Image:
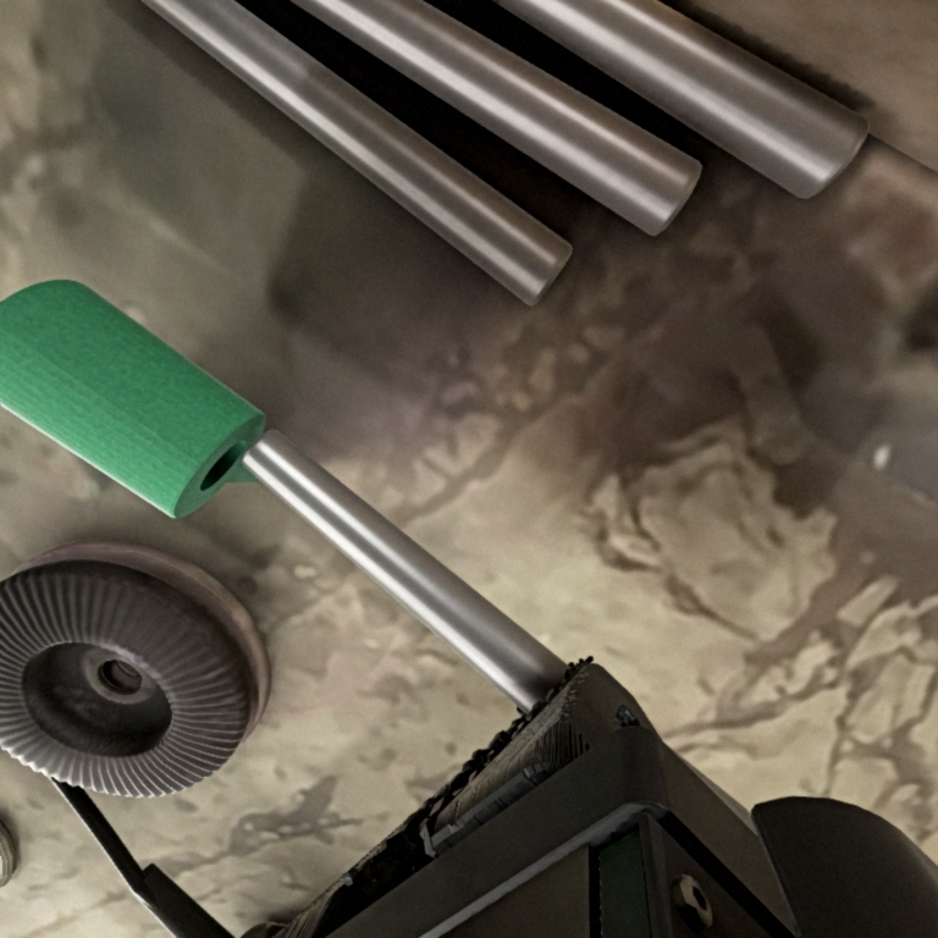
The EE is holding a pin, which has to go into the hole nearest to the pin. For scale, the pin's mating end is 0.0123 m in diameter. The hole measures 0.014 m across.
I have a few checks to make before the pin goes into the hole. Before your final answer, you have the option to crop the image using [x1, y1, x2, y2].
[180, 360, 430, 610]
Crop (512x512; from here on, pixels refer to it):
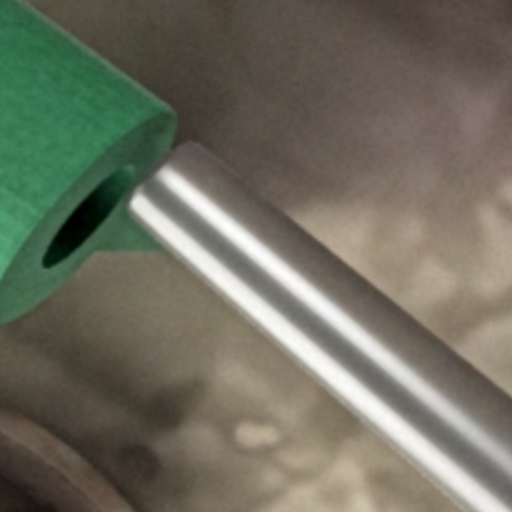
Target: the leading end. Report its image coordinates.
(158, 173)
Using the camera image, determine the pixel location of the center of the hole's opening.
(89, 216)
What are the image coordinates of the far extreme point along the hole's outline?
(102, 223)
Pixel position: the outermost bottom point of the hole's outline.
(44, 268)
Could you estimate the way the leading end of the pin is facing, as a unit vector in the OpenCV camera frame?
[-0.74, -0.66, -0.11]
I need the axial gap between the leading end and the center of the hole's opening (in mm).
3.3 mm
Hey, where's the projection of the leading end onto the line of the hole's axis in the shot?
(115, 234)
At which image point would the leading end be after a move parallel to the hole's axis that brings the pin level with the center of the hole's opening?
(131, 154)
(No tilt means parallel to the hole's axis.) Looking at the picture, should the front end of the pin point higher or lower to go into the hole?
lower
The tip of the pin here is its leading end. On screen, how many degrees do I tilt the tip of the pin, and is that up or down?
4.9°, down
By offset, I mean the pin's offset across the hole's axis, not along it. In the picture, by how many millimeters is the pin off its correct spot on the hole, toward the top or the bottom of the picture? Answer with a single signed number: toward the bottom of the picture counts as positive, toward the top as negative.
-7.8 mm
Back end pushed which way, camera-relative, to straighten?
Away from the camera.
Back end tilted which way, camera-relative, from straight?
Toward the camera.
